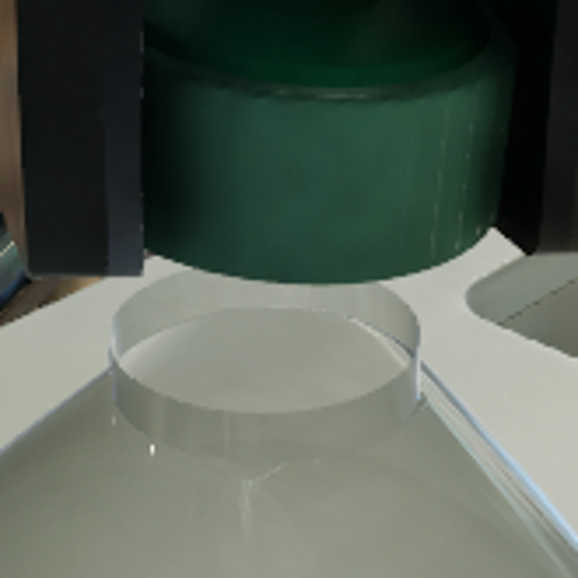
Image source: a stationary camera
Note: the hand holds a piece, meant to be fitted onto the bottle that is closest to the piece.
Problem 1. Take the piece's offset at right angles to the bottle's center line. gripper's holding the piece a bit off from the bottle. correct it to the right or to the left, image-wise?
to the left
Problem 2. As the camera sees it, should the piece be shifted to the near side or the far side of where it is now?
the far side
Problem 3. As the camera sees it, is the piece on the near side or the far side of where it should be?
the near side
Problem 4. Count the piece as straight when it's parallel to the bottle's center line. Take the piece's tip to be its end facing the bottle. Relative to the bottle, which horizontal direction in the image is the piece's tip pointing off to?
Left
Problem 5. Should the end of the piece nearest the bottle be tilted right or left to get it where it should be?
right
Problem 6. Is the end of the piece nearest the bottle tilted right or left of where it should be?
left
